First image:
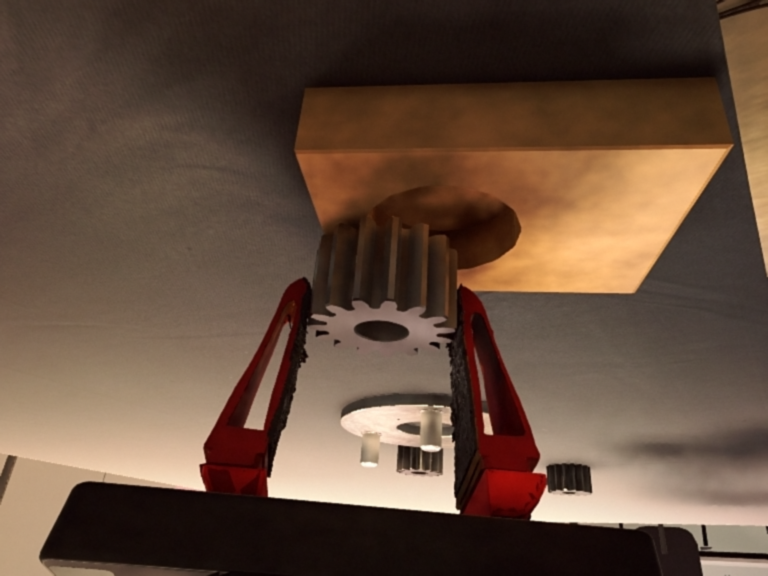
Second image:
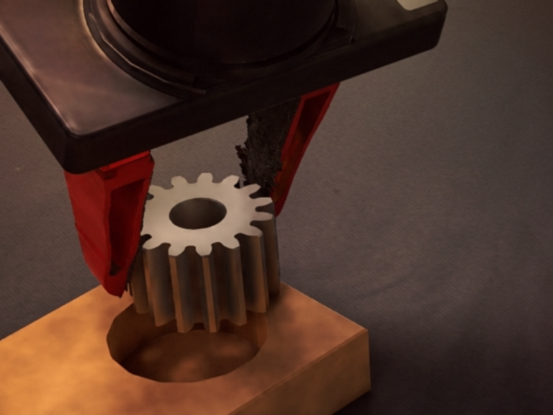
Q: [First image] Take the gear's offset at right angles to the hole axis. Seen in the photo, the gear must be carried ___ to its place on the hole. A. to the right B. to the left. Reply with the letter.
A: A

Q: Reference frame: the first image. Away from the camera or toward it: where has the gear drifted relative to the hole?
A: Away from it

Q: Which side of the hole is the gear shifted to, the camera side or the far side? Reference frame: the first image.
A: The far side, 12.2 mm.

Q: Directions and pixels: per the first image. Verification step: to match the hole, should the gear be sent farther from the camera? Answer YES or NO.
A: NO
